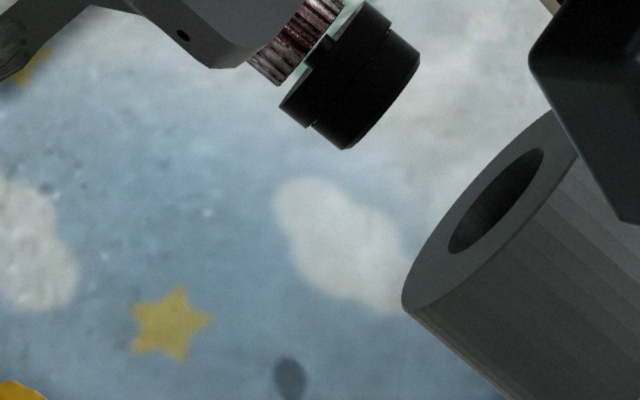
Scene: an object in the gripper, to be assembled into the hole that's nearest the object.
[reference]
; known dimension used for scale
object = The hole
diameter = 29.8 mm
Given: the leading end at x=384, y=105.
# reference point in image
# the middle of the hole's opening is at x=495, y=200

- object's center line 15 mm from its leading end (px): x=329, y=59
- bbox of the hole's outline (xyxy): [447, 147, 543, 254]
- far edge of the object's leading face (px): x=380, y=101
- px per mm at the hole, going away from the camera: 1.1
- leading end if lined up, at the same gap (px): x=385, y=103
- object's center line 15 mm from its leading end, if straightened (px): x=330, y=58
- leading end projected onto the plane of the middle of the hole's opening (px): x=494, y=201
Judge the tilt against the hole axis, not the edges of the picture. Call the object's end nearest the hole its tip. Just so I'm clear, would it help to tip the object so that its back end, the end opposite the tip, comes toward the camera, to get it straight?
Yes
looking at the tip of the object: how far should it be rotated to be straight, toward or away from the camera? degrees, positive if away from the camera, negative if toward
+3°
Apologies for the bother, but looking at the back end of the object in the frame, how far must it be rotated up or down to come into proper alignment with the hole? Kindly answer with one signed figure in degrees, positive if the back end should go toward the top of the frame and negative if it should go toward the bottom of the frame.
+2°
